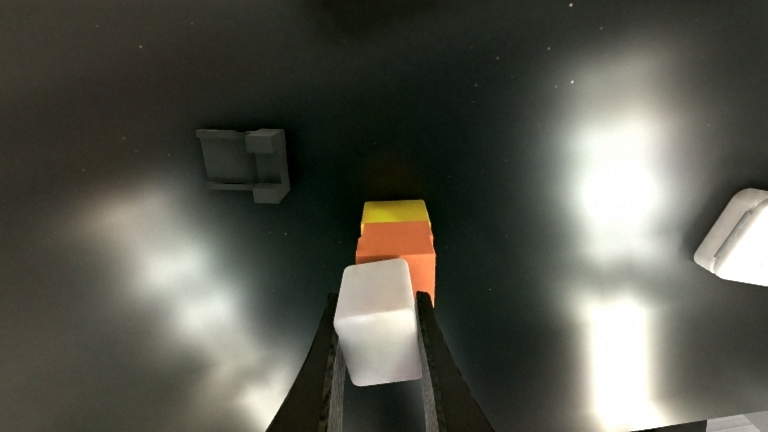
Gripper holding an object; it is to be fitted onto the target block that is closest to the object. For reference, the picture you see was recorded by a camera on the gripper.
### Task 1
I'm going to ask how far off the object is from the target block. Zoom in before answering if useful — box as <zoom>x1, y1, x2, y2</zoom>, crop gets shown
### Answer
<zoom>230, 160, 450, 380</zoom>
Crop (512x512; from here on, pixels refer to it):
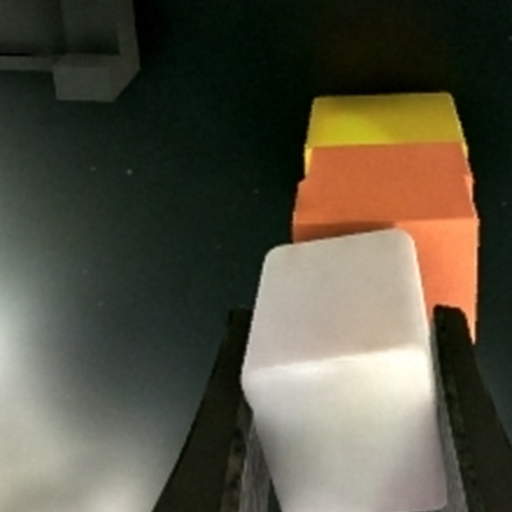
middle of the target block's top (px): (387, 301)
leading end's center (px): (352, 309)
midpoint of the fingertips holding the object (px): (352, 337)
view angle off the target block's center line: 37°
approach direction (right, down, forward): [0.01, -0.41, 0.91]
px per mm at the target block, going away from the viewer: 4.4
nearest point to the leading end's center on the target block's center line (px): (387, 309)
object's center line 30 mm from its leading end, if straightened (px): (348, 439)
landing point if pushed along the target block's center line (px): (352, 300)
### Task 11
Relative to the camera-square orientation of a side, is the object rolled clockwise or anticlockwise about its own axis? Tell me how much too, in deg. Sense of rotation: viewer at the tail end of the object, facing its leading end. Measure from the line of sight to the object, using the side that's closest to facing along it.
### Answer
anticlockwise, 11°
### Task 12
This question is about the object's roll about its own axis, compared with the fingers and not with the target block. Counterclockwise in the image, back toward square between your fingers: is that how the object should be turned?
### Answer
No
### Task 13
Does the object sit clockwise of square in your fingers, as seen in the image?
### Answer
No
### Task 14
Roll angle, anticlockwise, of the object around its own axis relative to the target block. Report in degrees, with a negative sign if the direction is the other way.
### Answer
+8
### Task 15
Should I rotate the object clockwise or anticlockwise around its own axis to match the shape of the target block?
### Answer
clockwise
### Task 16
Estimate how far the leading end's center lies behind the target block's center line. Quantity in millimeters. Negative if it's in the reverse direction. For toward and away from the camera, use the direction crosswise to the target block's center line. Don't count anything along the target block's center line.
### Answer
-0.2
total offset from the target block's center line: 6.4 mm
